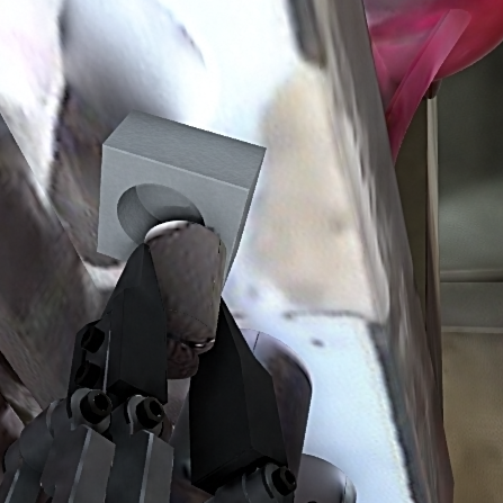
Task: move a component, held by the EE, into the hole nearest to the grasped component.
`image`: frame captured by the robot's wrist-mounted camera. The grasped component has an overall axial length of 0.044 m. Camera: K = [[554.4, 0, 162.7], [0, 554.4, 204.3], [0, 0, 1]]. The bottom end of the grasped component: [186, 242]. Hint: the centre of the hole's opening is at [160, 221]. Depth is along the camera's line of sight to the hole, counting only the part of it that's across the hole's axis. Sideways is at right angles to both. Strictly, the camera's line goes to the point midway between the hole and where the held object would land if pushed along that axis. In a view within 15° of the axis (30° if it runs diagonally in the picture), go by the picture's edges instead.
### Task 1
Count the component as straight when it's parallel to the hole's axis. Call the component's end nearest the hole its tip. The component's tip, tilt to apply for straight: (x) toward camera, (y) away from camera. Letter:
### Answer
y
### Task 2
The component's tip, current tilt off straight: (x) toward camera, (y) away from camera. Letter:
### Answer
x
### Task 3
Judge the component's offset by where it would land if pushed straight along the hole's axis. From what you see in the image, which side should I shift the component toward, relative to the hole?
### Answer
The left
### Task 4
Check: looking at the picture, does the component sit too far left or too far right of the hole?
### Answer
Too far right
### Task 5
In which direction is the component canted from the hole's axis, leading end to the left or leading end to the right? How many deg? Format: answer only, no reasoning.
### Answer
12 degrees left
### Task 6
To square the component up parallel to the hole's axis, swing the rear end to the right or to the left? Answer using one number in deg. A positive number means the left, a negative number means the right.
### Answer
12
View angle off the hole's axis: 43 degrees
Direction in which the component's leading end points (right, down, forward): [0.19, -0.72, 0.66]
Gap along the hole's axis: 5 mm
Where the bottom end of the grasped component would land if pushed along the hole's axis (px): [191, 233]
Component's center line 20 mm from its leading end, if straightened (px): [165, 284]
